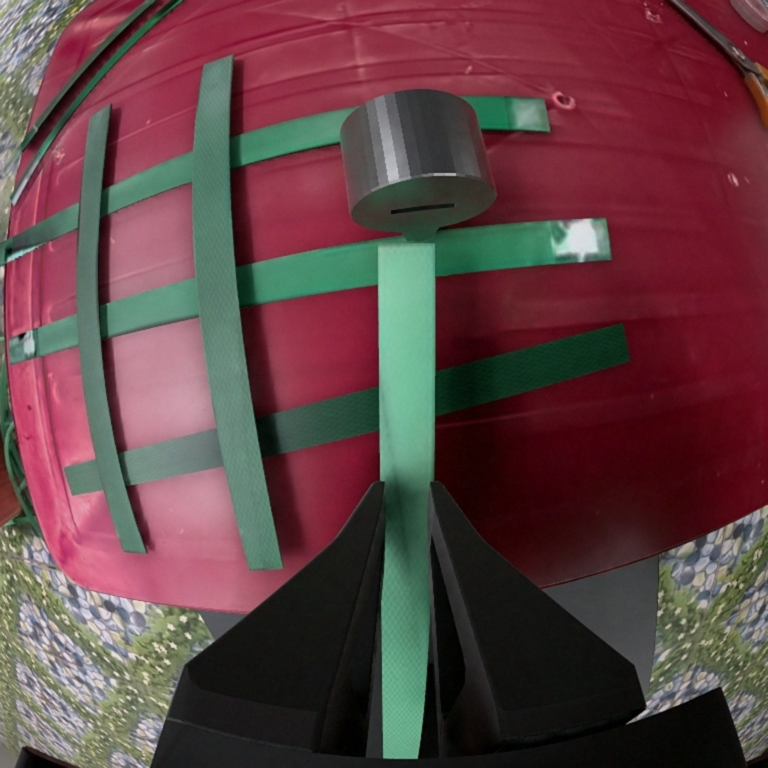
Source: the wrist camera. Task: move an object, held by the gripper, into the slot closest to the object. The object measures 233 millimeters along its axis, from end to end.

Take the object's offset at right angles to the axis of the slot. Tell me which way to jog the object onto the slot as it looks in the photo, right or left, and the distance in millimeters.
Right, 6.5 millimeters

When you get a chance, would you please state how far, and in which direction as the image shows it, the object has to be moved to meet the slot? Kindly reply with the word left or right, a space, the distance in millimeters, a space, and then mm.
right 6.5 mm

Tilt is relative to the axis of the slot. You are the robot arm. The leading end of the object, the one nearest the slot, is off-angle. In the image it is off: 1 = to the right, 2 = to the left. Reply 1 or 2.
1

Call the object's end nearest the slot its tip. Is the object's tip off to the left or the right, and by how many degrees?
The right, 7.4°

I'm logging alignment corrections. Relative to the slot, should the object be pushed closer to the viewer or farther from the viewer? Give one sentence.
It should be pushed closer to the viewer.

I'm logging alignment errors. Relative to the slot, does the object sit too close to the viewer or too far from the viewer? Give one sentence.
It sits too far from the viewer.

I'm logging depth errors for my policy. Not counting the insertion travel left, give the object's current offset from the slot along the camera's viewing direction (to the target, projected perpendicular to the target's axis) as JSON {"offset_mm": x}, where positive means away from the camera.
{"offset_mm": 2.9}
